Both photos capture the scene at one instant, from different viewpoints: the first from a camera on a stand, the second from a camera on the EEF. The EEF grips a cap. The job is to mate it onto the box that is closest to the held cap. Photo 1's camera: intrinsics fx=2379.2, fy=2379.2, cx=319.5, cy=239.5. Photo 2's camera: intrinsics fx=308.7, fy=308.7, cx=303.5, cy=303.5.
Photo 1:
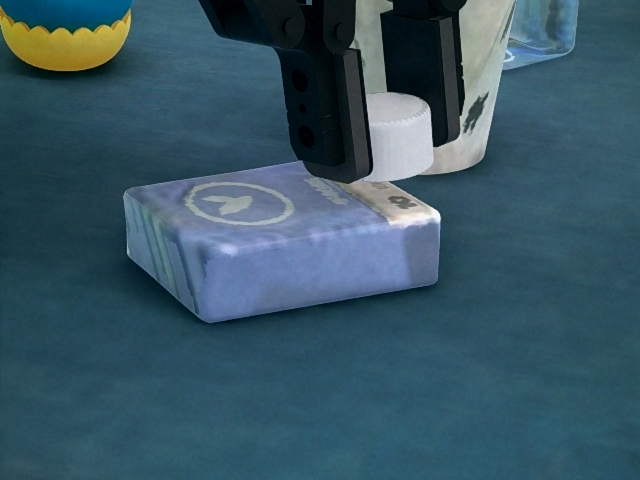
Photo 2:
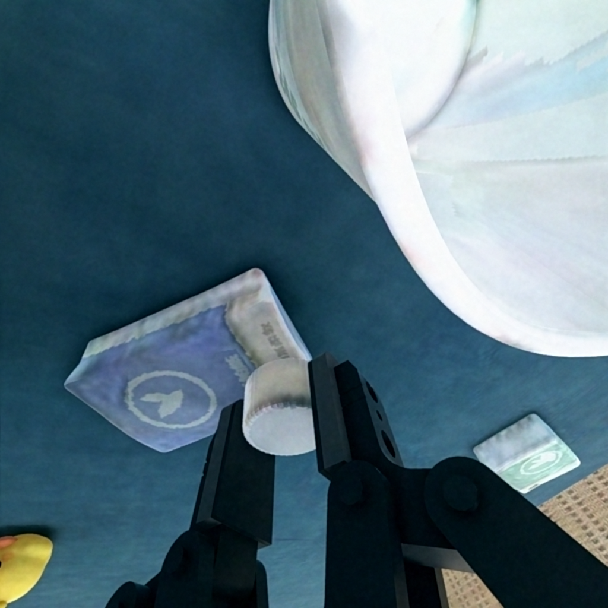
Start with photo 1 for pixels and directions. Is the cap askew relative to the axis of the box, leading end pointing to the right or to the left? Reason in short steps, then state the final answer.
Leading end at (381, 163)
10 mm back along its center line: (379, 130)
If it were straight, that would be at (383, 130)
The difference has a component of 3.8 px to the left
At about 3.53 px/mm, that's 3.8 / 3.53 = 1.1 mm
Its rear end leans asin(1.1 / 10) = 6° that way, so its leading end points to the right
=> right

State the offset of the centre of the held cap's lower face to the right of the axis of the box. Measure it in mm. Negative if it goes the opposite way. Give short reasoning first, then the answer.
Leading end at (381, 163), box at (280, 198)
Gap along the axis ≈ 8.3 mm
Pushed straight on, it lands at (379, 190)
Its miss has a component of 98.9 px to the right
Scale that way ≈ 3.52 px/mm
Offset = 98.9 / 3.52 = 28.1 mm
=> 28.1

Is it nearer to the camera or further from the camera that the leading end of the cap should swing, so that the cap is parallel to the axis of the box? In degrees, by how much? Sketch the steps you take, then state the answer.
If it were straight, the cap would be seen about 70° from end-on
It's seen about 69° from end-on
Its rear end leans 70 - 69 = 1° nearer to the camera, so its leading end points further from the camera
=> 1° nearer

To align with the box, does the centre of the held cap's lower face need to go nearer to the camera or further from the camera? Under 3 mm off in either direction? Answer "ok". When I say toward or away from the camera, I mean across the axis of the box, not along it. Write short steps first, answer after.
Photo 1: leading end at (381, 163), box at (280, 198)
Photo 2: leading end at (288, 387), box at (205, 391)
Let g be the gap along the axis, d the offset away from photo 1's camera, and s the offset to the right in photo 1
s ≈ 28.1 mm
In photo 1 it looks 11.2 mm out along the axis: 0.93 g + 0.36 d - 0.01 s = 11.2
In photo 2 it looks -0.9 mm out along the axis: 0.77 g - 0.64 d - 0.02 s = -0.9
Solving: g = 8.3 mm, d = 10.5 mm
=> nearer

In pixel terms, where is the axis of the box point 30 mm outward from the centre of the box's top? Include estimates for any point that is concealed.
(284, 97)

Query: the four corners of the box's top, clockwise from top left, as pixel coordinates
(119, 186), (347, 151), (441, 210), (204, 250)

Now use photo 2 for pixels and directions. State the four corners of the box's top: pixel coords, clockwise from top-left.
(57, 390), (270, 299), (321, 391), (158, 458)

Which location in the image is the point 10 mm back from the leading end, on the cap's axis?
(289, 412)

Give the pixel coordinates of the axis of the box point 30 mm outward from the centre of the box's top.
(199, 474)

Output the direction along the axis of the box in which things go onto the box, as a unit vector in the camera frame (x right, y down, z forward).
[-0.19, -0.57, 0.80]

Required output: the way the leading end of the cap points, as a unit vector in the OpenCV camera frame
[-0.09, -0.57, 0.81]

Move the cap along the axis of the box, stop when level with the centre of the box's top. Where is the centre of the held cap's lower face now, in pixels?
(285, 370)

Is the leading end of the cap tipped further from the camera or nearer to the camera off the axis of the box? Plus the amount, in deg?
0°

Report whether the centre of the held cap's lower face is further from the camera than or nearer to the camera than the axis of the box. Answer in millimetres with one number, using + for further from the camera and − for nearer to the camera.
-6.9

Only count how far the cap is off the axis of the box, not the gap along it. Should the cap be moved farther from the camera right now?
Yes

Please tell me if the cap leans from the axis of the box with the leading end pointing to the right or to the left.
right

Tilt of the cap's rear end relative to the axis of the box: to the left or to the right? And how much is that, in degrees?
6° left
